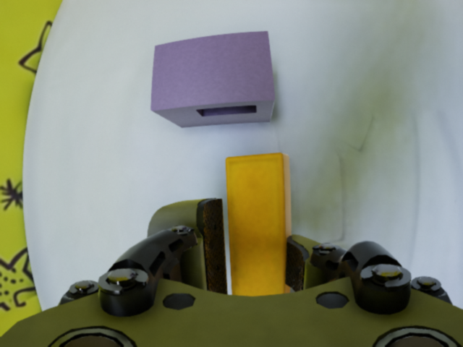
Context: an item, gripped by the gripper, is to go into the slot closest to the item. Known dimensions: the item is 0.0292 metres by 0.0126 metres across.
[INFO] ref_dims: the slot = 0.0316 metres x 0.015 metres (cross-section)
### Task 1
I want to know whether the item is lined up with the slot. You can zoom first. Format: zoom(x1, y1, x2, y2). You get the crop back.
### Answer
zoom(120, 40, 390, 310)
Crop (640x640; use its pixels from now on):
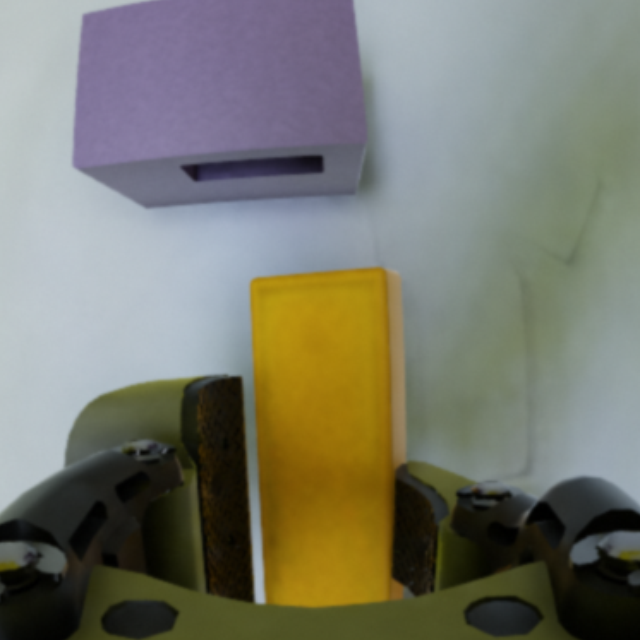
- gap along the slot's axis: 25.7 mm
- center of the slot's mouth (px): [254, 168]
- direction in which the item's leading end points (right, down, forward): [-0.04, -1.00, 0.01]
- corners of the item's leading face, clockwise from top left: [247, 277], [384, 265], [401, 270], [275, 280]
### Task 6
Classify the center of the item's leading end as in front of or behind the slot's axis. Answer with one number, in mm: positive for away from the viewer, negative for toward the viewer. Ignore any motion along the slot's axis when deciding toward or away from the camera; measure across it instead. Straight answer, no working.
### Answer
-10.0
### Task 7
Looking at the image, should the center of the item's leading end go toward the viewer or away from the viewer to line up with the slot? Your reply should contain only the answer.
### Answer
away
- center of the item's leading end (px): [324, 273]
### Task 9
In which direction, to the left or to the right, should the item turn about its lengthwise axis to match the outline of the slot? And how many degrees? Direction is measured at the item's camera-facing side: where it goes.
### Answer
22° right
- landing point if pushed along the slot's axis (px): [318, 153]
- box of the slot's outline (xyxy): [178, 154, 323, 181]
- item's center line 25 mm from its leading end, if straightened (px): [328, 395]
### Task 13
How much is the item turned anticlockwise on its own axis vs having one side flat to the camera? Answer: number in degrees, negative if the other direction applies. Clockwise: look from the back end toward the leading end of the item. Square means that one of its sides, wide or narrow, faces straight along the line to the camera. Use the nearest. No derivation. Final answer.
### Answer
+22
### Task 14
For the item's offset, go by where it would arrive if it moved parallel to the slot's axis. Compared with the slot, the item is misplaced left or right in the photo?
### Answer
Right
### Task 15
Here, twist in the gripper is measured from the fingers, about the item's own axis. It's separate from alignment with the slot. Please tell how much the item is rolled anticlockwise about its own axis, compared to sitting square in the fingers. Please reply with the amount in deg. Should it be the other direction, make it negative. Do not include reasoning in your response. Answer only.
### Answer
+23
